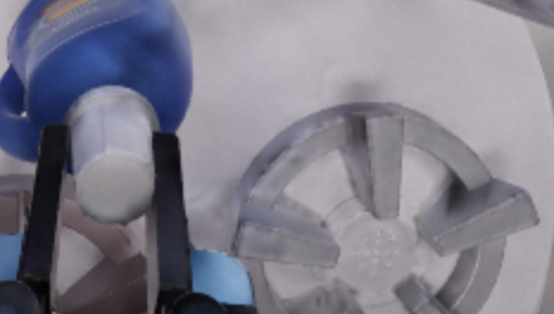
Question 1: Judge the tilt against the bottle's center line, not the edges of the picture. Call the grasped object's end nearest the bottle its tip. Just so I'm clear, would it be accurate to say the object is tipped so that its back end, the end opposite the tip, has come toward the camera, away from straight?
No
